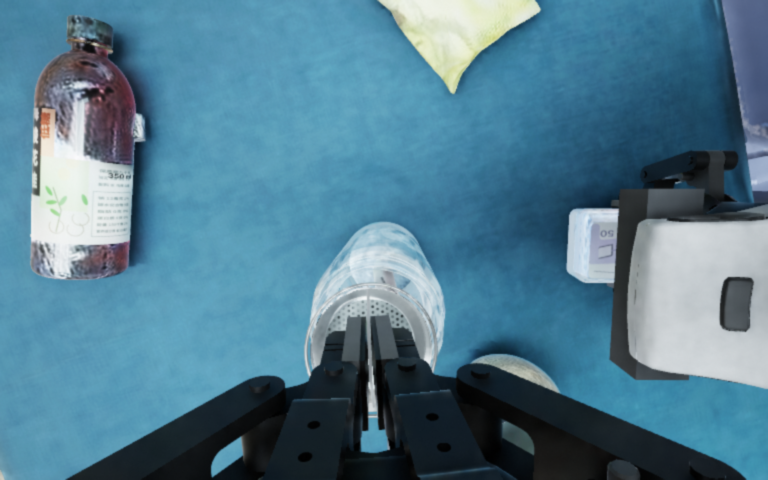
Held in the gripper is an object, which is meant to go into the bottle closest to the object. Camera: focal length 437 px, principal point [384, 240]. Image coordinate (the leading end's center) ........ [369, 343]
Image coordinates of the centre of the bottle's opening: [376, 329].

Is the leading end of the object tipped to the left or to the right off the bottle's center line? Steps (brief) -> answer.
Leading end at [369, 343]
10 mm back along its center line: [371, 347]
If it were straight, that would be at [368, 352]
The difference has a component of 2.4 px to the right
At about 2.58 px/mm, that's 2.4 / 2.58 = 0.9 mm
Its tail end leans asin(0.9 / 10) = 5° that way, so its leading end points to the left
Answer: Left

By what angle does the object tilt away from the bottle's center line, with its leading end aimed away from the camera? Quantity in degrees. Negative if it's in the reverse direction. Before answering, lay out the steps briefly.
Leading end at [369, 343]
10 mm back along its center line: [371, 347]
If it were straight, that would be at [368, 352]
The difference has a component of 4.8 px nearer to the camera
At about 2.48 px/mm, that's 4.8 / 2.48 = 1.9 mm
Its tail end leans asin(1.9 / 10) = 11° that way, so its leading end points further from the camera
Answer: +11
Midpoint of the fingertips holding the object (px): [369, 349]
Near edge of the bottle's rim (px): [383, 269]
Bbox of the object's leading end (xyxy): [315, 289, 422, 398]
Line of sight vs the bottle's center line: 18 degrees
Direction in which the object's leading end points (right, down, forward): [-0.10, 0.07, 0.99]
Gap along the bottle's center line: 12.8 mm
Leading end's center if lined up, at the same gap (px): [375, 339]
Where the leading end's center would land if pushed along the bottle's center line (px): [370, 333]
